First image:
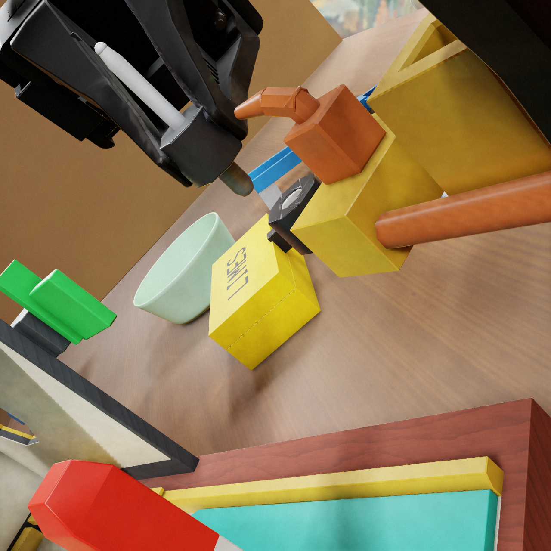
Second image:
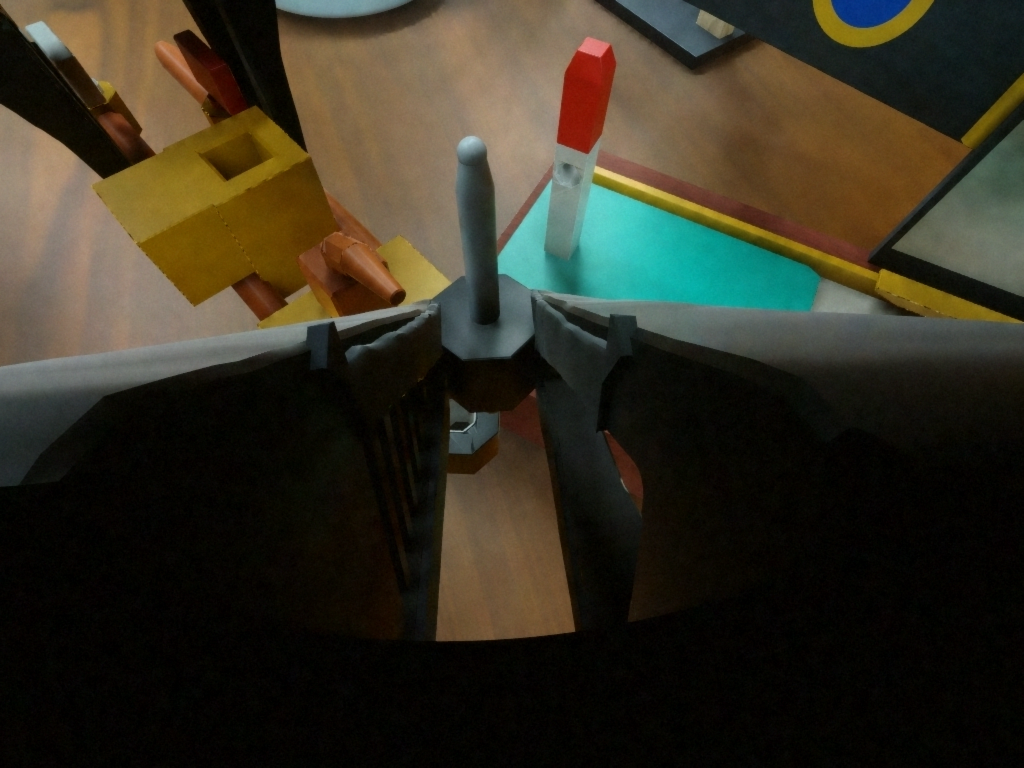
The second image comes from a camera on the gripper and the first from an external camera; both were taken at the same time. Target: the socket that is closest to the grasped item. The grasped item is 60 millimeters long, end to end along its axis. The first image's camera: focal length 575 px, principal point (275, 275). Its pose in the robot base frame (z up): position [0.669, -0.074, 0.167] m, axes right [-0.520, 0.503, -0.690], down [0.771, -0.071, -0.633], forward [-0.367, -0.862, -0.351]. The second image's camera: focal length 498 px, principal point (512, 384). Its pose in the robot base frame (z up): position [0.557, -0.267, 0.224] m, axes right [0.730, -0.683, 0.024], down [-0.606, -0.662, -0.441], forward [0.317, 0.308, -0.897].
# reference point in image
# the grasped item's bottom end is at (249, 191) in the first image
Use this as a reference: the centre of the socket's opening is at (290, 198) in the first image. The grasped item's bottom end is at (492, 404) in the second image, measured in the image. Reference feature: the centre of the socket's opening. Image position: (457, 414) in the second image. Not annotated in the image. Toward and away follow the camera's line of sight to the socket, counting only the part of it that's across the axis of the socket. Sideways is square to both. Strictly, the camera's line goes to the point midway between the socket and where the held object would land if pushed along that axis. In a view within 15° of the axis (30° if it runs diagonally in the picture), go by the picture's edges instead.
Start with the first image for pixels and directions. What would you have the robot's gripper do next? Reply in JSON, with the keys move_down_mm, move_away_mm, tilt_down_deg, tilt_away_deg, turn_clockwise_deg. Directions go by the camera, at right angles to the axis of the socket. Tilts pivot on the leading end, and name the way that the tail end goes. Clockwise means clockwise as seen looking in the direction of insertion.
{"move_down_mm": -7.6, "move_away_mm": -4.0, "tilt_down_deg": 0, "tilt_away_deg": 7, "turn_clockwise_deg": 0}
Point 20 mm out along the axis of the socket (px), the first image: (245, 153)
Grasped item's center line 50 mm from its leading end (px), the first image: (126, 72)
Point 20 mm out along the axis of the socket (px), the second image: (450, 375)
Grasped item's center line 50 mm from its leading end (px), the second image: (476, 213)
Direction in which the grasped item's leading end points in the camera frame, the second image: [0.01, 0.54, 0.84]
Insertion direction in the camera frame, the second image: [-0.02, 0.44, 0.90]
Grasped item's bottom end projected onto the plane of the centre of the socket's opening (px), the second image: (492, 422)
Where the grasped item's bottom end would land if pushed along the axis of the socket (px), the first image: (271, 213)
